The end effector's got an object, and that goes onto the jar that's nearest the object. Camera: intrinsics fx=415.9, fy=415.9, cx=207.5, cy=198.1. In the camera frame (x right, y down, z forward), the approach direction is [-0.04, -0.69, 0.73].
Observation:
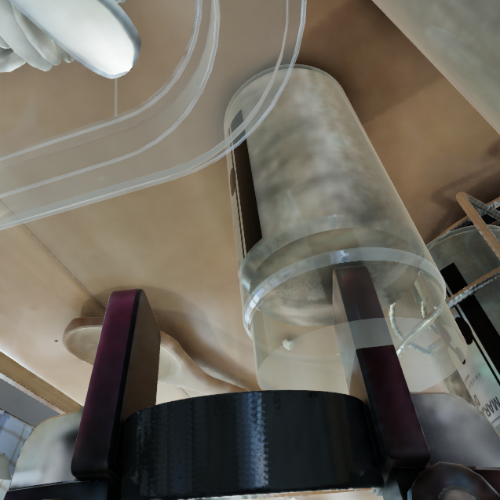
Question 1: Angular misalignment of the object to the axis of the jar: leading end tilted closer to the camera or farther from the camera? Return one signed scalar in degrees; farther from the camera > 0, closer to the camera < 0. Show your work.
If it were straight, the object would be seen about 71° from end-on
It's seen about 81° from end-on
Its tail end leans 81 - 71 = 10° farther from the camera, so its leading end points closer to the camera
Answer: -10

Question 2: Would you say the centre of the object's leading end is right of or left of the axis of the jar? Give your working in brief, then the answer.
Leading end at (243, 416), jar at (358, 371)
Gap along the axis ≈ 5.5 mm
Pushed straight on, it lands at (241, 387)
Its miss has a component of 118.3 px left
Scale that way ≈ 5.15 px/mm
Offset = 118.3 / 5.15 = 23.0 mm
Answer: Left

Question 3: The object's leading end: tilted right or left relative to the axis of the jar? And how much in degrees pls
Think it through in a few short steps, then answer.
Leading end at (243, 416)
10 mm back along its center line: (249, 480)
If it were straight, that would be at (249, 478)
The difference has a component of 1.4 px left
At about 5.69 px/mm, that's 1.4 / 5.69 = 0.2 mm
Its tail end leans asin(0.2 / 10) = 1° that way, so its leading end points right
Answer: 1° right

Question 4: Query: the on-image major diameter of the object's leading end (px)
240

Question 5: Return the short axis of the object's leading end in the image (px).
42

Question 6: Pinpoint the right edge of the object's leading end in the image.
(364, 405)
